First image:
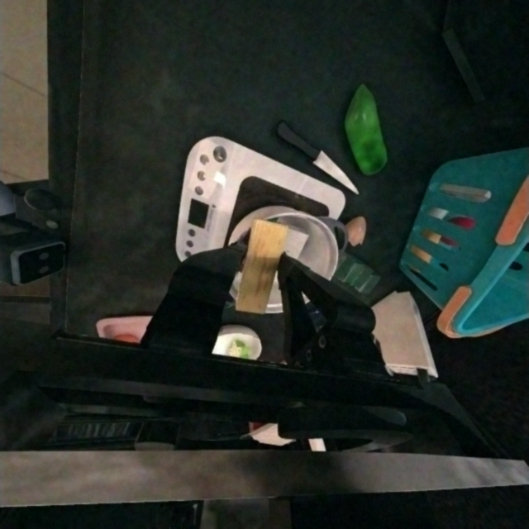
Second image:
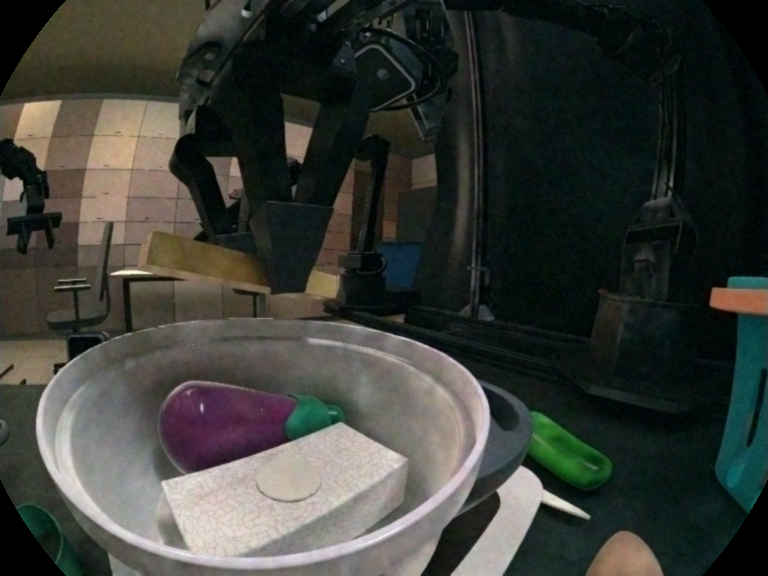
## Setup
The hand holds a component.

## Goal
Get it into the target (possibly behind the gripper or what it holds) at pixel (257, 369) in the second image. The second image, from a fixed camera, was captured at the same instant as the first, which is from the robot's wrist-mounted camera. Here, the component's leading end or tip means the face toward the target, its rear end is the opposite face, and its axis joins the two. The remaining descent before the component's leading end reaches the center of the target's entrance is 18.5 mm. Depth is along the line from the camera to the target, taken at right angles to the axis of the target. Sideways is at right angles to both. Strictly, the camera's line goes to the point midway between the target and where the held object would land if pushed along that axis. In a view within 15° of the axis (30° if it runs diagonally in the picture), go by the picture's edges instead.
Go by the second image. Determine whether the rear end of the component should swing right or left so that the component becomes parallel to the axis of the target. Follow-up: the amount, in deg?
left, 7°

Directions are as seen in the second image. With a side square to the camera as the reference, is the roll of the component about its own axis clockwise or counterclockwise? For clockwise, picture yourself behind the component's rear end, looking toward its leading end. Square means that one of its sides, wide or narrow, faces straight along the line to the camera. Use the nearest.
counterclockwise

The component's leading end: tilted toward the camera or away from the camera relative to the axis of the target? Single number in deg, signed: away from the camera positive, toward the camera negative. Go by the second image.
-11

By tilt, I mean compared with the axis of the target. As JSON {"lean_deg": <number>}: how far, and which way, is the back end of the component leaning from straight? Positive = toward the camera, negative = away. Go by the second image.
{"lean_deg": -11}

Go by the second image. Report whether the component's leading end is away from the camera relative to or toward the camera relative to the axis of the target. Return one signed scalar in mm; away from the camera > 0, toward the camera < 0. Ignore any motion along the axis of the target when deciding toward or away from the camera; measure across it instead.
33.9

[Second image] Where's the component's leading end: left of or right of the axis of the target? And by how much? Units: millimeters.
left, 4.2 mm
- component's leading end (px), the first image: [259, 266]
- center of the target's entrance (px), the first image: [283, 271]
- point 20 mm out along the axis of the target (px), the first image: [289, 283]
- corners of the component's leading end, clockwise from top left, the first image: [253, 217], [285, 224], [263, 307], [235, 304]
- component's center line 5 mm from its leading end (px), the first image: [259, 268]
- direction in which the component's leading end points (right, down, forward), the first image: [-0.12, -0.32, 0.94]
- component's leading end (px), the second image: [241, 286]
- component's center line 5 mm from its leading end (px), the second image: [243, 272]
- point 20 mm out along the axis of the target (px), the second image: [255, 294]
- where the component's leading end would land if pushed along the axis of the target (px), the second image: [242, 336]
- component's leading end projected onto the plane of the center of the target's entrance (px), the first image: [255, 256]

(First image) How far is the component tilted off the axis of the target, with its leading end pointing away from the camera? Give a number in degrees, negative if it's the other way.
13

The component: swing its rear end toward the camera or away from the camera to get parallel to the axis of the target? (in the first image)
away

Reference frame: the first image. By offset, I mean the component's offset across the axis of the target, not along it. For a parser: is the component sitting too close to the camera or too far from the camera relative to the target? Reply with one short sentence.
It is too close to the camera.
